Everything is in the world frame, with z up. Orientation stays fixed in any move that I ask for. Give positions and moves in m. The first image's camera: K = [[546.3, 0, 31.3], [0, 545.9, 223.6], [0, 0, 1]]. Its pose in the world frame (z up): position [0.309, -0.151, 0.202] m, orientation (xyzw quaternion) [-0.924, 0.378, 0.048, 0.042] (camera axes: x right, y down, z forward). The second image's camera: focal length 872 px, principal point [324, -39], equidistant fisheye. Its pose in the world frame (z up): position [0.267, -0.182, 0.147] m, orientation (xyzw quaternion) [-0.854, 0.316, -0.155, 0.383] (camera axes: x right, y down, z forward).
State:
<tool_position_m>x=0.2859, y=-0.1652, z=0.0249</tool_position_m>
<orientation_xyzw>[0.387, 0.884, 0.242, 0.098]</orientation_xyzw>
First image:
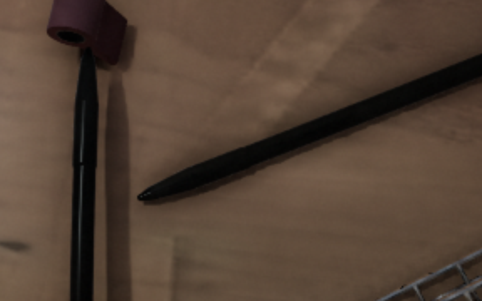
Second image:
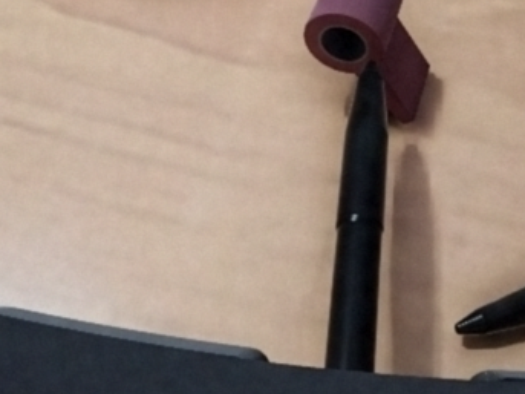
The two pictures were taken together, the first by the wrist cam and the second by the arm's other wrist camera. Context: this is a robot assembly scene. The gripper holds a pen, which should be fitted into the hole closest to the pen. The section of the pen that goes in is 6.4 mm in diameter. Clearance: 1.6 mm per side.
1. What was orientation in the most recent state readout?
[0.387, 0.884, 0.242, 0.098]
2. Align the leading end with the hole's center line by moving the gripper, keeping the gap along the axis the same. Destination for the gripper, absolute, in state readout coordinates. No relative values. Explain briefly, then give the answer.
Now at x=0.2859, y=-0.1652, z=0.0249
Move by x=-0.0035, y=0.0056, z=0.0012
x: 0.2859 - 0.0035 = 0.2824
y: -0.1652 + 0.0056 = -0.1596
z: 0.0249 + 0.0012 = 0.0261
Final answer: x=0.2824, y=-0.1596, z=0.0261
